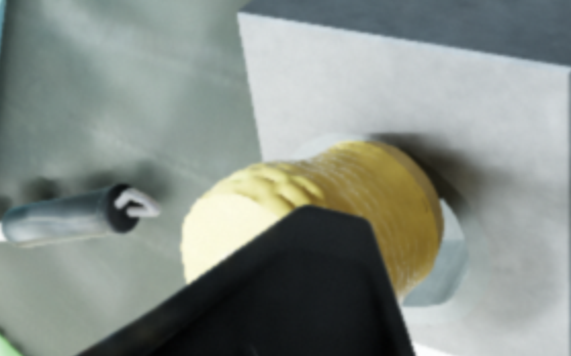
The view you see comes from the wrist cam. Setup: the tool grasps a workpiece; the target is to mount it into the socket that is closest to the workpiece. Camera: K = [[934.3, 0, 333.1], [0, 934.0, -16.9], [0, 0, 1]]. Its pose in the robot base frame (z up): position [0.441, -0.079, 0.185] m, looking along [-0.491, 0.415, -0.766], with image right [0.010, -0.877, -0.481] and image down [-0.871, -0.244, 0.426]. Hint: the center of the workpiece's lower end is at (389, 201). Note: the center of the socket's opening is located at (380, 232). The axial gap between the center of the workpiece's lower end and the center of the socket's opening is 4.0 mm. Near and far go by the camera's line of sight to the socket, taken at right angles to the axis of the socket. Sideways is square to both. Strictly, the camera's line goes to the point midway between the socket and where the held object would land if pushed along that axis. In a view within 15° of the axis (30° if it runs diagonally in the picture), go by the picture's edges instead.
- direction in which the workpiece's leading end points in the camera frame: [0.64, -0.28, 0.71]
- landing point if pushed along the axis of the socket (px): (398, 189)
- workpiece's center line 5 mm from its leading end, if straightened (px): (377, 218)
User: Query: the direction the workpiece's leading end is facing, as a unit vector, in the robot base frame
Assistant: [-0.10, -0.20, -0.97]
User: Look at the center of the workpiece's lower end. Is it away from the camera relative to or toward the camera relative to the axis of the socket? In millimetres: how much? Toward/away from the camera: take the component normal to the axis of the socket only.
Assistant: toward, 13.0 mm
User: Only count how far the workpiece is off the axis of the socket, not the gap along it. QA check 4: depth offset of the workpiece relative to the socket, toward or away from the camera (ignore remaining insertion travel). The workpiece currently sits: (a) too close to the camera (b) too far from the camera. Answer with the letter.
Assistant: a
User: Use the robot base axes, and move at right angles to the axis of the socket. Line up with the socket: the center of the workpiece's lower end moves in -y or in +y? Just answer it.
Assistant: +y
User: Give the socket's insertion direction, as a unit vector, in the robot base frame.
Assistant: [0.00, 0.00, -1.00]
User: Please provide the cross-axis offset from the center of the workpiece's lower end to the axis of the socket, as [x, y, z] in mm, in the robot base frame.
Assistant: [-12.7, 3.4, 0.0]
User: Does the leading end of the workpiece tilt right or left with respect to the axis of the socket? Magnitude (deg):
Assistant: right, 13°
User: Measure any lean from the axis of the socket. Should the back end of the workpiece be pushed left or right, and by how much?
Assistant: Right, 13°
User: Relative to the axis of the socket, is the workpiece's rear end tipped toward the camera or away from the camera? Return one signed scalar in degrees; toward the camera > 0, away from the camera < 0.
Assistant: 1
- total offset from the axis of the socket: 13.1 mm
